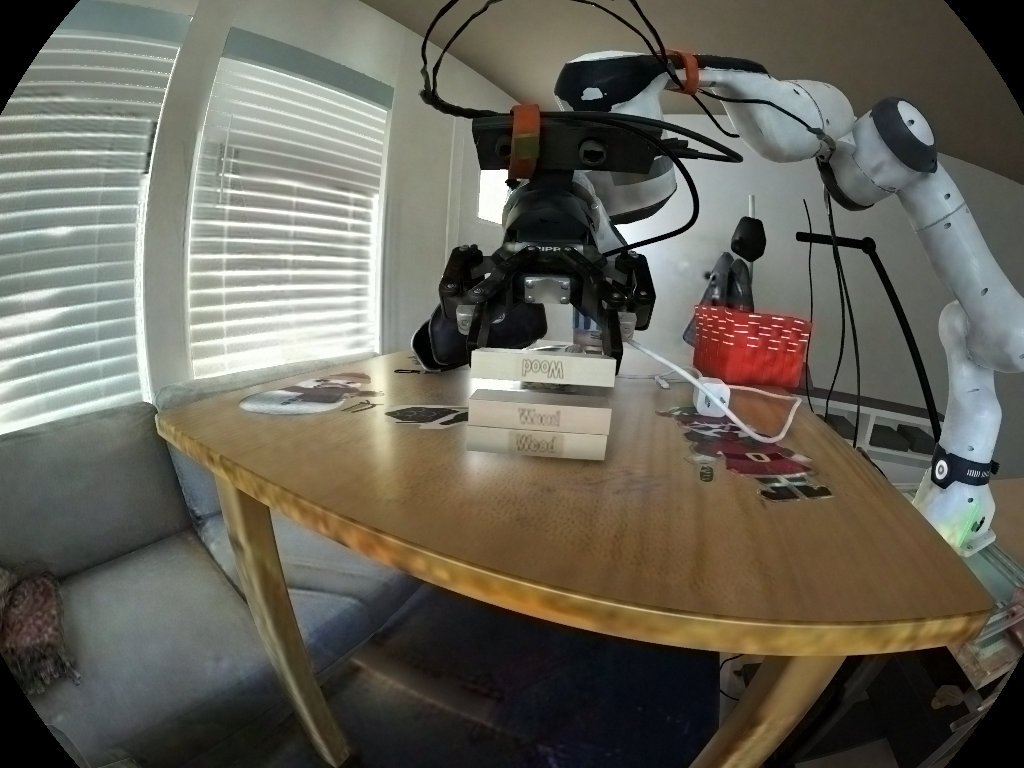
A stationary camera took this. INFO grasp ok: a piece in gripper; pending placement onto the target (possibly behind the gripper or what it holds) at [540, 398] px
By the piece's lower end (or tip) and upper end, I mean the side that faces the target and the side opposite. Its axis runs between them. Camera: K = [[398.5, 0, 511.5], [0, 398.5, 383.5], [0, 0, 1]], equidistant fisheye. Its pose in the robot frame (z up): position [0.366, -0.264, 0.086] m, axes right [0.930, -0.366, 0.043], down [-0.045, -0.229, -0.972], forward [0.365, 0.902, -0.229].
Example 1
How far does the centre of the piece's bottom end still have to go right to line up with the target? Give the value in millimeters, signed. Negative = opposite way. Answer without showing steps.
0
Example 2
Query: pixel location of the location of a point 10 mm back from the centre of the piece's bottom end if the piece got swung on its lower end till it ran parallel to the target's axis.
(543, 361)
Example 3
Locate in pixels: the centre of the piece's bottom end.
(542, 379)
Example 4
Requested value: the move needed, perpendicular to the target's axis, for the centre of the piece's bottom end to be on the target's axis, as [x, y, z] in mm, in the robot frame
[-1.4, -1.9, 0.0]
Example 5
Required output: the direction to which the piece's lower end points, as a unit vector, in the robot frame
[-0.03, -0.06, -1.00]
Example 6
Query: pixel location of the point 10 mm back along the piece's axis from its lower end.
(543, 360)
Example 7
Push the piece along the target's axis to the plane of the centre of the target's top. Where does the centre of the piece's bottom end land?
(541, 396)
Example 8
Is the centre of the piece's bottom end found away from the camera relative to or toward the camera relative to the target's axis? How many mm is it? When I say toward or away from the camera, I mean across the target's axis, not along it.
away, 2 mm
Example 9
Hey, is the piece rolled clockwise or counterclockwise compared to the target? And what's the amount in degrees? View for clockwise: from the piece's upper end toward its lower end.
0°
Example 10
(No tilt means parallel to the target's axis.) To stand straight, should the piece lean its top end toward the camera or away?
toward
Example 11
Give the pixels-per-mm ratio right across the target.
1.8
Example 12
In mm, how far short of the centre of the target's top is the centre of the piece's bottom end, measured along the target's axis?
10 mm
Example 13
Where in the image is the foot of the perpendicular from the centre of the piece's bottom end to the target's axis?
(542, 380)
